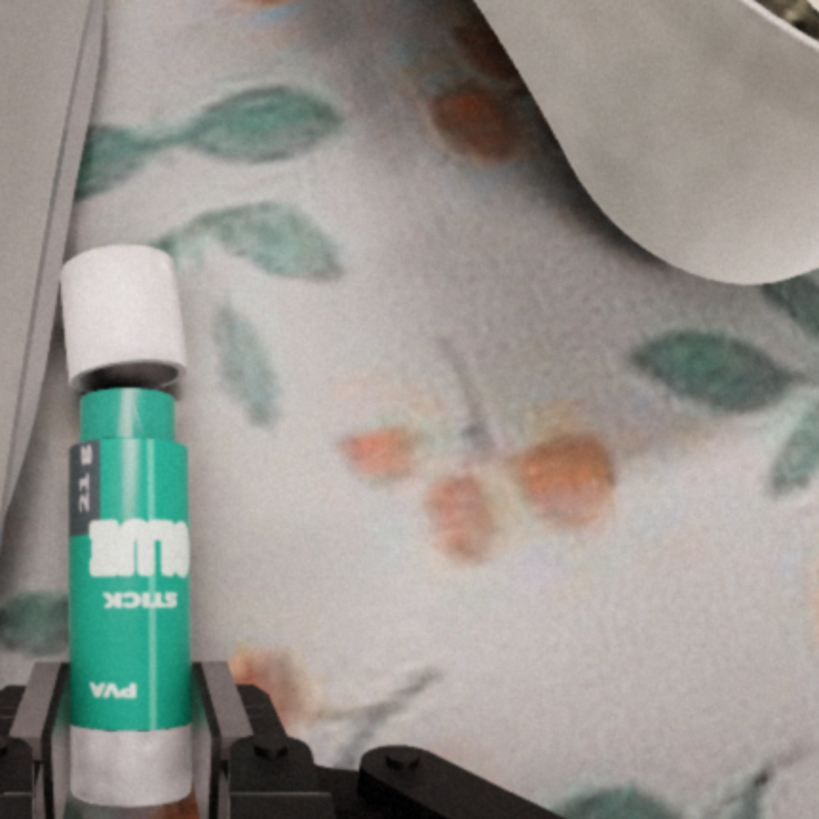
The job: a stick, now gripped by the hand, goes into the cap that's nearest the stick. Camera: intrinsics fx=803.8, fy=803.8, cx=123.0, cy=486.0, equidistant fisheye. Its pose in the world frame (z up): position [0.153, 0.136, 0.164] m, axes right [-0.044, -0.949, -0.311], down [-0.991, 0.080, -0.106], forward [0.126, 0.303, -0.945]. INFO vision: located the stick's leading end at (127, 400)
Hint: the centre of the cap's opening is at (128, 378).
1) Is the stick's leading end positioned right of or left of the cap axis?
left

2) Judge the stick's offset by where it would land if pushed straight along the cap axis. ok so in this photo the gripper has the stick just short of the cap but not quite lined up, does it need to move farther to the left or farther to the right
farther to the right

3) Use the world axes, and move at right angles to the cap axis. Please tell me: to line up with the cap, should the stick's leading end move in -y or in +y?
-y

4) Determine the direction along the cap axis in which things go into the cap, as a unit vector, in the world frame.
[1.00, 0.06, 0.00]

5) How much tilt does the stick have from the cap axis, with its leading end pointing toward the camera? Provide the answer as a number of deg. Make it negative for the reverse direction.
-1

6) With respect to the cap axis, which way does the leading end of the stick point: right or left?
right

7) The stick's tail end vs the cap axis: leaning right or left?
left

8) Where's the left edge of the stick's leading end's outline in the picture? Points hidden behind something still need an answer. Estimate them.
(80, 400)

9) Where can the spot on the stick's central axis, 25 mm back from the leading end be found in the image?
(128, 522)

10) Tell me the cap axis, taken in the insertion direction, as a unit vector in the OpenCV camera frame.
[-0.10, -0.98, 0.14]

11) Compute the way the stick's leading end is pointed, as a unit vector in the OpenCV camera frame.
[-0.01, -0.99, 0.15]

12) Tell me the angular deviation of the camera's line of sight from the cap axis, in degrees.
74

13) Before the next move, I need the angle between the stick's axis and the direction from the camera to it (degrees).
75

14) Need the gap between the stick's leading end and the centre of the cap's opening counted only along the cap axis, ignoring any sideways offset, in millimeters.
4.0

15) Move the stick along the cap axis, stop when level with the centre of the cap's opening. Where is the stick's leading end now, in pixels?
(125, 381)

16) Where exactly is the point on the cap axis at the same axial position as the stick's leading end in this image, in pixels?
(130, 397)
